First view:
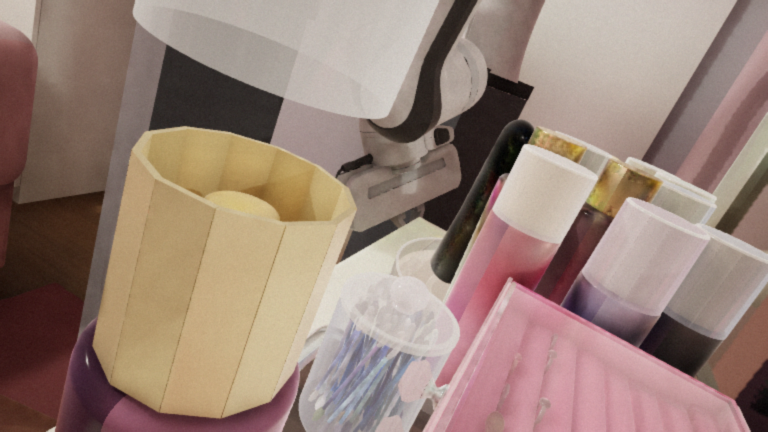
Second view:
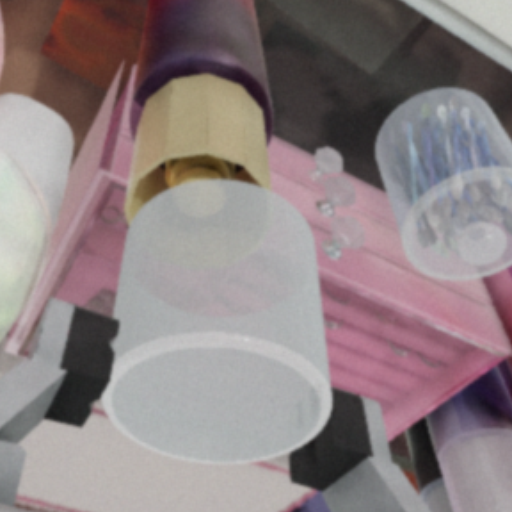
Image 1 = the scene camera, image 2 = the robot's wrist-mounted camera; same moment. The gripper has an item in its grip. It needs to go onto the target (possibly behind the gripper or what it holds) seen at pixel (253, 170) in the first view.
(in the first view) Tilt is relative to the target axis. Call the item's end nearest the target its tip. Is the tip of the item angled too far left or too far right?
Too far left

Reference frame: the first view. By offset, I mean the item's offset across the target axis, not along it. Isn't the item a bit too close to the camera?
No

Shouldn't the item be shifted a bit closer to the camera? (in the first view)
Yes

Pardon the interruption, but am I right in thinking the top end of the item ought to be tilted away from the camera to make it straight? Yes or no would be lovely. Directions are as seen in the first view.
Yes

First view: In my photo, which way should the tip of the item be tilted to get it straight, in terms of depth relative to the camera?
Toward the camera

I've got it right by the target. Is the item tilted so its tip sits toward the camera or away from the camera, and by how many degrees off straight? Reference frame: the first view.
Tip away from the camera, 2°

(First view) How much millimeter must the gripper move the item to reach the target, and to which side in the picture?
2 mm to the right

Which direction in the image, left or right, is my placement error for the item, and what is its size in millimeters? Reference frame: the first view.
Left, 2 mm
